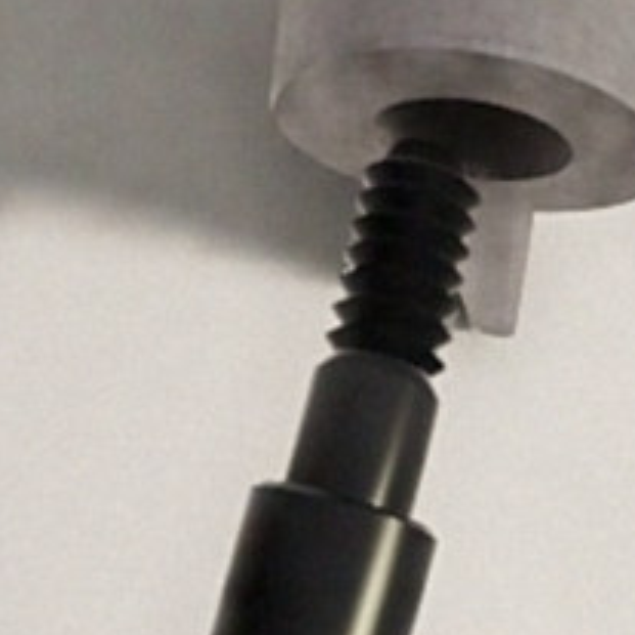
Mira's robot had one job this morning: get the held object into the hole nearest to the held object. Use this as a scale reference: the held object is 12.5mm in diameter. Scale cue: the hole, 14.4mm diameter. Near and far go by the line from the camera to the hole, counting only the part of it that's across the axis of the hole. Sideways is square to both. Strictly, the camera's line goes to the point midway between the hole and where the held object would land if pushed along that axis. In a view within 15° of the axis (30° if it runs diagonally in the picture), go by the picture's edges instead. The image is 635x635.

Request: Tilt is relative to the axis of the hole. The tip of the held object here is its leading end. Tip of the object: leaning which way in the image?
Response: Right
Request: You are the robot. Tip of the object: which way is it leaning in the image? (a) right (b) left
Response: a
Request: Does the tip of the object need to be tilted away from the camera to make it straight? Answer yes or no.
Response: no
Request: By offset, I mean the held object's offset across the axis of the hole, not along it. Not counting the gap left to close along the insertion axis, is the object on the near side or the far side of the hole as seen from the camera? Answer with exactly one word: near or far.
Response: near
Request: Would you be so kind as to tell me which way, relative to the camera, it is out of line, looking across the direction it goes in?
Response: Toward the camera
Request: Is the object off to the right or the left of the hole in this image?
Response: The left
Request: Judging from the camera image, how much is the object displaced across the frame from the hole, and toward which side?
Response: 2.9 mm toward the left
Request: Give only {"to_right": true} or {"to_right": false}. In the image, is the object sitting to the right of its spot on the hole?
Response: {"to_right": false}
